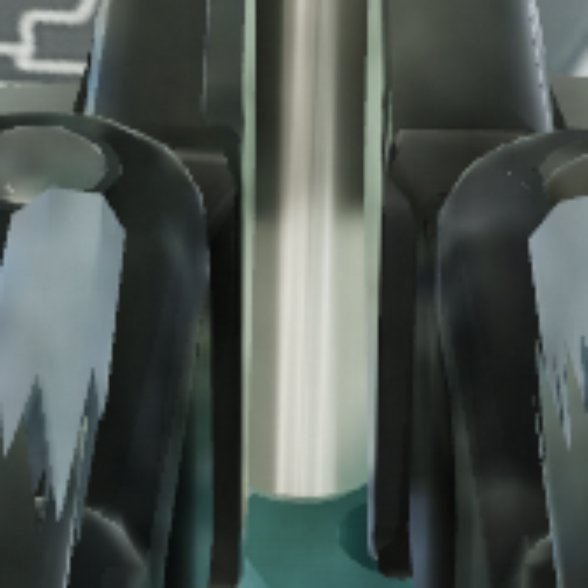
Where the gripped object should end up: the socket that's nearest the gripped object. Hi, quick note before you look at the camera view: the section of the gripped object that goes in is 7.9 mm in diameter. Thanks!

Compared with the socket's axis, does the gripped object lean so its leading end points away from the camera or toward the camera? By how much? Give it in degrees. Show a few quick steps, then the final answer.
If it were straight, the gripped object would be seen about 63° from end-on
It's seen about 68° from end-on
Its rear end leans 68 - 63 = 5° away from the camera, so its leading end points toward the camera
=> toward, 5°
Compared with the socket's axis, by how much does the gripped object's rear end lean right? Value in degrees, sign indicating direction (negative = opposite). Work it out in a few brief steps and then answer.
Leading end at (299, 480)
20 mm back along its center line: (308, 112)
If it were straight, that would be at (307, 123)
The difference has a component of 0.3 px left
At about 19.48 px/mm, that's 0.3 / 19.48 = 0.0 mm
Its rear end leans asin(0.0 / 20) = 0° that way
=> 0
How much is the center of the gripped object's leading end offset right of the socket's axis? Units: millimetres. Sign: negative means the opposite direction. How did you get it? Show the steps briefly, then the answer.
Leading end at (299, 480), socket at (427, 537)
Gap along the axis ≈ 2.1 mm
Pushed straight in, it lands at (298, 516)
Its miss has a component of 129.9 px left
Scale that way ≈ 19.03 px/mm
Offset = 129.9 / 19.03 = 6.8 mm
=> -6.8
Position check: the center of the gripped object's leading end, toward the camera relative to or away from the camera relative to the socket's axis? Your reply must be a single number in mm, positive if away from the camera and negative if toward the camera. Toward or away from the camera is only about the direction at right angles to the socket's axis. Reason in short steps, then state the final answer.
Leading end at (299, 480), socket at (427, 537)
Gap along the axis ≈ 2.1 mm
Pushed straight in, it lands at (298, 516)
Its miss has a component of 14.2 px away from the camera
Scale that way ≈ 9.25 px/mm
Offset = 14.2 / 9.25 = 1.5 mm
=> +1.5
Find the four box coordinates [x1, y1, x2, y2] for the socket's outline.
[336, 493, 519, 583]
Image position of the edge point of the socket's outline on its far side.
(427, 493)
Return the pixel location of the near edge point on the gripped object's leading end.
(296, 509)
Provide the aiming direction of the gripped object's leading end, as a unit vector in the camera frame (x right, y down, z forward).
[-0.01, 0.99, 0.15]
